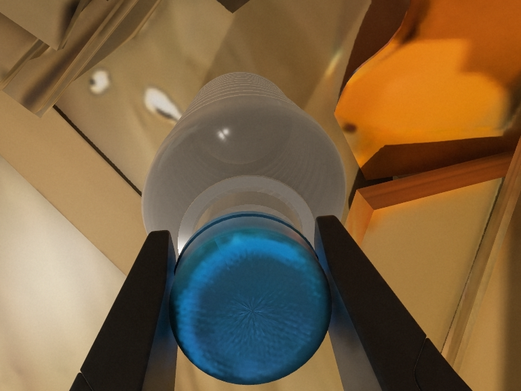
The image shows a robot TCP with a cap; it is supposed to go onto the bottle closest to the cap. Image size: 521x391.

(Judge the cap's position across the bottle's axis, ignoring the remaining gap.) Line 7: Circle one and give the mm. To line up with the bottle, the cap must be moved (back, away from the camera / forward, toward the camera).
Forward, toward the camera, 2.3 mm
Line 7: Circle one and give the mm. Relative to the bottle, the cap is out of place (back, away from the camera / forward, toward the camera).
Back, away from the camera, 2.3 mm
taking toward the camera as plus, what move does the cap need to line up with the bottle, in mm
+2.3 mm
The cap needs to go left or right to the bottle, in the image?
Right
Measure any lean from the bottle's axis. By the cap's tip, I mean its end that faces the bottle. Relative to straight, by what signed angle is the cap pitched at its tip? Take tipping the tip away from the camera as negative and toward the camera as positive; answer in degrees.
-9°
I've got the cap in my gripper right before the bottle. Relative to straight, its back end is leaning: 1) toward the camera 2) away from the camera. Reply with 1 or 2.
1
